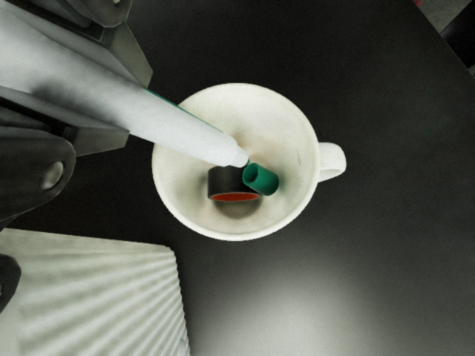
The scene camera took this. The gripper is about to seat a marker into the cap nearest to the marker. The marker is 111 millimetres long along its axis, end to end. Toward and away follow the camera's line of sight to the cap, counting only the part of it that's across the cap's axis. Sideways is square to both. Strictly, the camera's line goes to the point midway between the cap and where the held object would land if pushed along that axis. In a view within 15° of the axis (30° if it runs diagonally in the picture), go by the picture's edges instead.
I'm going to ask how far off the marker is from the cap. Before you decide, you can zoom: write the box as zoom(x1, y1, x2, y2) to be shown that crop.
zoom(190, 110, 300, 220)
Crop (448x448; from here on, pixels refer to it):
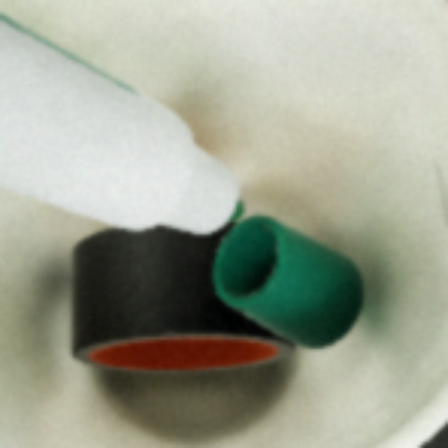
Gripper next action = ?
Tilt the marker's rear end 5.3° up in the image and 9.2° farther from the camera, pivoting on its leading end. Shift the marker 5.8 mm down in the image and 2.7 mm farther from the camera. Then slide it straight in.
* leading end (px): [237, 211]
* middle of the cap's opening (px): [246, 259]
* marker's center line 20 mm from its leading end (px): [153, 173]
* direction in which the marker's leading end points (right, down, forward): [0.62, 0.21, 0.76]
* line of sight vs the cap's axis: 46.5°
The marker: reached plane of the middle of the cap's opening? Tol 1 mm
no
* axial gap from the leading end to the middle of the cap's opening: 9.8 mm
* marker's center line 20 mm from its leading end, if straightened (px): [147, 154]
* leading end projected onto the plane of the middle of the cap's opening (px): [274, 235]
